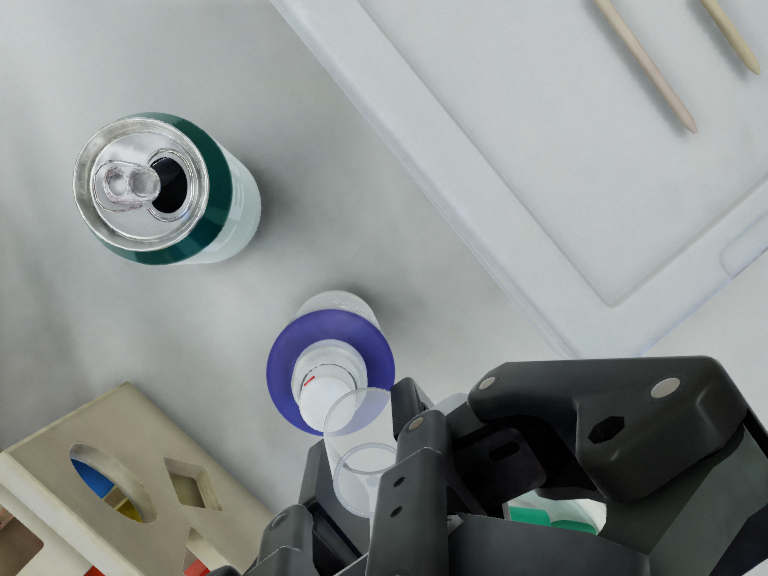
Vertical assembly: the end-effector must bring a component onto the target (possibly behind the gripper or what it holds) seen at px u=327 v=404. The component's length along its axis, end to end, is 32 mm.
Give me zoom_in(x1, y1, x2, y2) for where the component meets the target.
zoom_in(240, 330, 450, 540)
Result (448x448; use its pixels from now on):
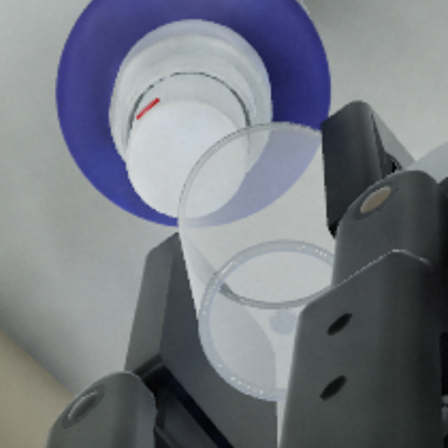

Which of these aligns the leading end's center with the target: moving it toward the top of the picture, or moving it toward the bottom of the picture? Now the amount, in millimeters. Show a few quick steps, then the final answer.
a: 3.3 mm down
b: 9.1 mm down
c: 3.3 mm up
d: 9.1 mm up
Leading end at [276, 215], target at [186, 159]
Gap along the axis ≈ 18.7 mm
Pushed straight on, it lands at [271, 180]
Its miss has a component of 22.3 px toward the bottom of the picture
Scale that way ≈ 6.82 px/mm
Offset = 22.3 / 6.82 = 3.3 mm
Answer: c

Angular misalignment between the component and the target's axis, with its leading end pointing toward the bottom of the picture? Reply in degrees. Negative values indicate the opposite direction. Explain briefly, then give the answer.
Leading end at [276, 215]
30 mm back along its center line: [283, 317]
If it were straight, that would be at [285, 288]
The difference has a component of 29.7 px toward the bottom of the picture
At about 8.89 px/mm, that's 29.7 / 8.89 = 3.3 mm
Its rear end leans asin(3.3 / 30) = 6° that way, so its leading end points toward the top of the picture
Answer: -6

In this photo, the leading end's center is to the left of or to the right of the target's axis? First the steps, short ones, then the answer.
Leading end at [276, 215], target at [186, 159]
Gap along the axis ≈ 18.7 mm
Pushed straight on, it lands at [271, 180]
Its miss has a component of 85.0 px to the right
Scale that way ≈ 6.9 px/mm
Offset = 85.0 / 6.9 = 12.3 mm
Answer: Right
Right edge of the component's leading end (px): [373, 214]
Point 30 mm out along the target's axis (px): [179, 215]
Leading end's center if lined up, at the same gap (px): [182, 192]
